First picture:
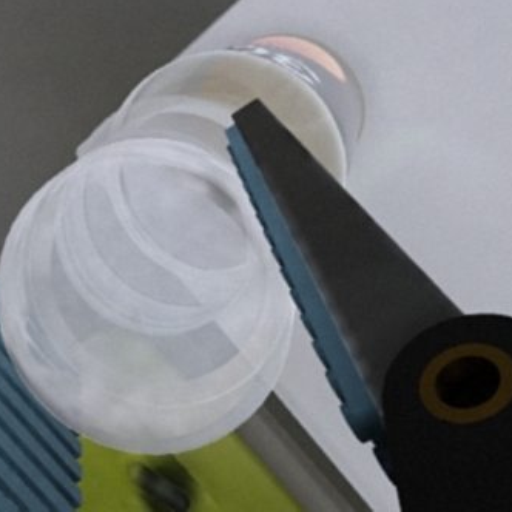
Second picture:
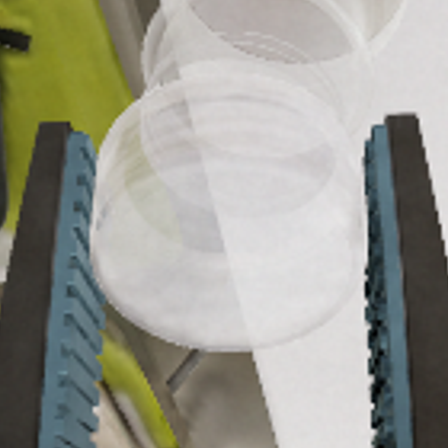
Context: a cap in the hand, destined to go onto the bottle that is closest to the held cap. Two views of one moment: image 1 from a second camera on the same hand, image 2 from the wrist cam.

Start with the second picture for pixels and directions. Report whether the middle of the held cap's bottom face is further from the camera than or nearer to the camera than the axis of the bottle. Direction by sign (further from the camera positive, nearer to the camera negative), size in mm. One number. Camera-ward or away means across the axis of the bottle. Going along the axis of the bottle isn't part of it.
+5.0

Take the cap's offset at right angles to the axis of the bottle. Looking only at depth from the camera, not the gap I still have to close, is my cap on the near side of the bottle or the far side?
It's on the far side.

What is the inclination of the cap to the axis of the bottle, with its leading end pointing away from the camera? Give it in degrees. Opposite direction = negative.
+4

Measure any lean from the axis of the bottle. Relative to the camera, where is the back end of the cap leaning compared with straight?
Toward the camera

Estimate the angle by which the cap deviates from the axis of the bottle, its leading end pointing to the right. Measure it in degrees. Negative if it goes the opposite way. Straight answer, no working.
-10

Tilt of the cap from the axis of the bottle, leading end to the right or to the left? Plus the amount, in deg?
10° left
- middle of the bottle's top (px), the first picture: (151, 232)
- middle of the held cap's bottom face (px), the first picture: (154, 272)
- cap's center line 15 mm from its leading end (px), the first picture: (140, 295)
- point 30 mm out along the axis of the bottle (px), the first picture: (85, 294)
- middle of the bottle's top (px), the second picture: (240, 132)
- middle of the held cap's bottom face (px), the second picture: (229, 179)
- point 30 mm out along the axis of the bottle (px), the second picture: (198, 266)
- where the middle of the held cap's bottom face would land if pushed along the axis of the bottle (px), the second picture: (236, 156)
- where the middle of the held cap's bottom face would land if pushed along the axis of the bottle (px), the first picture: (164, 261)
